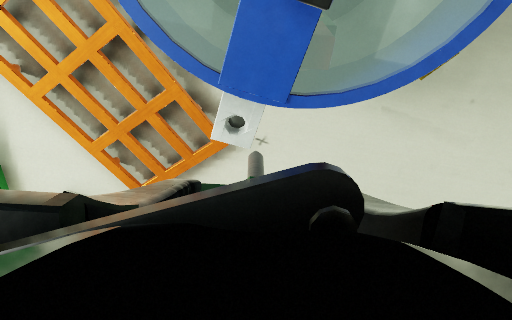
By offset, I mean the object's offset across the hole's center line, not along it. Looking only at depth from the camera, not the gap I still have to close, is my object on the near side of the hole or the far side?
It's on the far side.
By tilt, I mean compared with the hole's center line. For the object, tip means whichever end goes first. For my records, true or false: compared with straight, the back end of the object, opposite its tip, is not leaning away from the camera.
True
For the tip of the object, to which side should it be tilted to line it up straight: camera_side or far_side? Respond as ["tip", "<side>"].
["tip", "camera_side"]
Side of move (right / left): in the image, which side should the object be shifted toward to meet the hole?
Left
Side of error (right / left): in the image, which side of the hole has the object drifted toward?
Right
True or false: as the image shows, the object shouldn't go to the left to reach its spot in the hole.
False
